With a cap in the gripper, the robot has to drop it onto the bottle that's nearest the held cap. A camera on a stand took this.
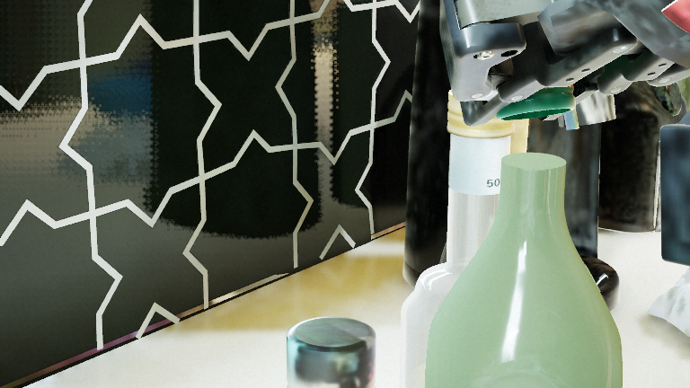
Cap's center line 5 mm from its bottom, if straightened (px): (536, 101)
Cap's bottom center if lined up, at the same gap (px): (536, 114)
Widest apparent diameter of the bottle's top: 65 px
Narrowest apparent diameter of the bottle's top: 17 px
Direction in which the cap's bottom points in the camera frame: [0.12, 0.99, -0.05]
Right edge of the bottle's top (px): (566, 162)
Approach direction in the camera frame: [-0.01, 0.96, 0.29]
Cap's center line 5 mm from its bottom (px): (534, 101)
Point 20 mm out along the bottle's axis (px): (536, 110)
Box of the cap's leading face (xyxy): [496, 107, 576, 120]
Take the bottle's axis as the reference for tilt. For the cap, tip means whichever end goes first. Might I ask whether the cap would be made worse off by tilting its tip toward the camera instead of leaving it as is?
Yes
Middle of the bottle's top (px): (533, 160)
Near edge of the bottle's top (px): (533, 169)
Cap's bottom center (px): (535, 114)
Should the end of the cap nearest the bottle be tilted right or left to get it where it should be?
left
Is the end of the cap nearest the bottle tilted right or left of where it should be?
right
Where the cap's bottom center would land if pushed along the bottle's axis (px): (533, 160)
